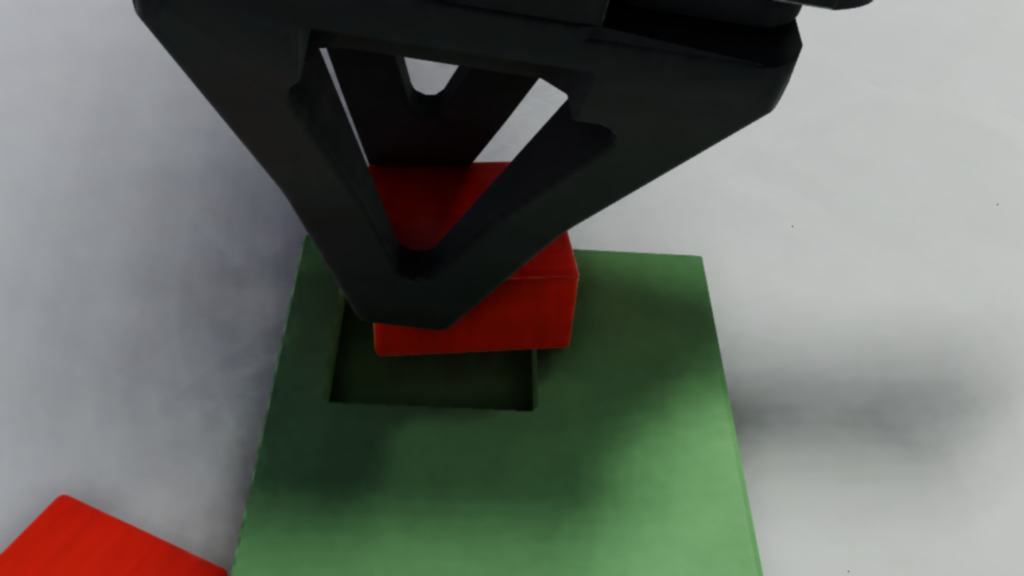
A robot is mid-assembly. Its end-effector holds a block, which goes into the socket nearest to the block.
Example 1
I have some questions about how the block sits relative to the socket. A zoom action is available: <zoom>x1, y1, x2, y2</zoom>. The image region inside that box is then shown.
<zoom>200, 20, 750, 570</zoom>
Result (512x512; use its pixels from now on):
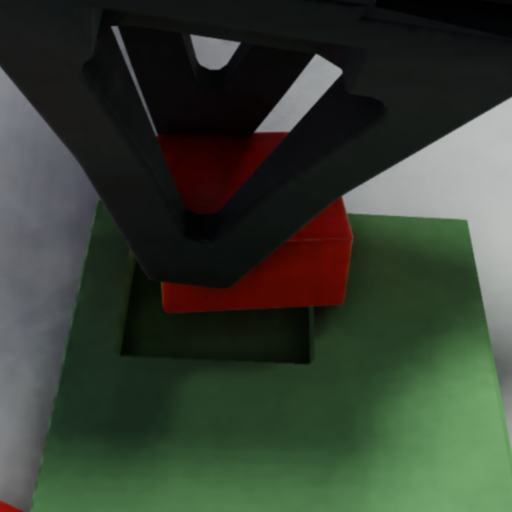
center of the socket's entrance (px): (218, 290)
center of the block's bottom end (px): (246, 250)
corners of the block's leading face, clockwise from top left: (155, 199), (318, 193), (345, 306), (163, 315)
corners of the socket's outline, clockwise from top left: (134, 224), (311, 233), (314, 364), (111, 355)
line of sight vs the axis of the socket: 46.5 degrees
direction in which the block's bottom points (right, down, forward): [-0.06, 0.75, 0.66]
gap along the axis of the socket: 0.4 cm
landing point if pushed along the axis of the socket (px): (245, 266)
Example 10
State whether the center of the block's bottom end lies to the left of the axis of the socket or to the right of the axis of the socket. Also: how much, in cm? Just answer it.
0.5 cm right
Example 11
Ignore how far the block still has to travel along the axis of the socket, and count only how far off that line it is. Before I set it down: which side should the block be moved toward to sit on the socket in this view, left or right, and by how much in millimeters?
Left, 5 millimeters
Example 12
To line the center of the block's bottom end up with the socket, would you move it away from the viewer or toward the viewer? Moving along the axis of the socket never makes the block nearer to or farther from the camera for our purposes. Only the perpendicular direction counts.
toward
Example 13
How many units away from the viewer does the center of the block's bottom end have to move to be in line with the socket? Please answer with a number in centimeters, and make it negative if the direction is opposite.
-0.6
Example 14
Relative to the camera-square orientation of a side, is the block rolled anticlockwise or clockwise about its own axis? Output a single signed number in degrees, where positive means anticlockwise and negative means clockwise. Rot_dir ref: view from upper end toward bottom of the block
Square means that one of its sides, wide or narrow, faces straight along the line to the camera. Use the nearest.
7.8
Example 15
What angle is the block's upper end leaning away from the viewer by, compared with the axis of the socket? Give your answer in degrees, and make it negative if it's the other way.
0.0
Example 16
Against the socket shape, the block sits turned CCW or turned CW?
CCW
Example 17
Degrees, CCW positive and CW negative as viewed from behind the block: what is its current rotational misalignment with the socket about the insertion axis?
7.7°
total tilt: 0.2 degrees
